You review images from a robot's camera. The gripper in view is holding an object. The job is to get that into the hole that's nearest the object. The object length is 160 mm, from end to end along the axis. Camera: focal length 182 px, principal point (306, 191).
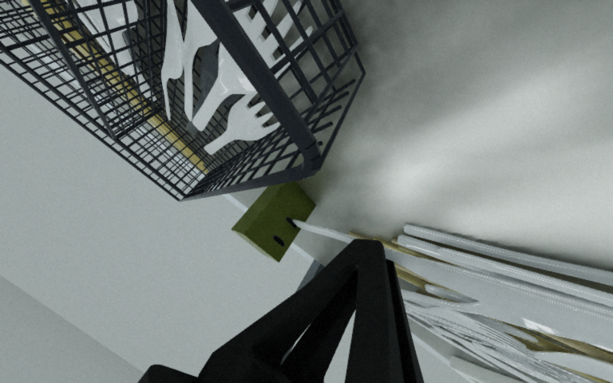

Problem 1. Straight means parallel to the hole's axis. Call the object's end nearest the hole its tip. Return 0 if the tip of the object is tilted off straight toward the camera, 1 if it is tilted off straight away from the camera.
1
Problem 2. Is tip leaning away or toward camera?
away
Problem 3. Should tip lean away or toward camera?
toward
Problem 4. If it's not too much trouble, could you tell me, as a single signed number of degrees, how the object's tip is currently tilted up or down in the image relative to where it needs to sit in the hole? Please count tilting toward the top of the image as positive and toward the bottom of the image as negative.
+6°
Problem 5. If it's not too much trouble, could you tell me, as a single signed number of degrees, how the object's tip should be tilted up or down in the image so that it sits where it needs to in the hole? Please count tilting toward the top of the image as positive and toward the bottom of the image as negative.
-6°
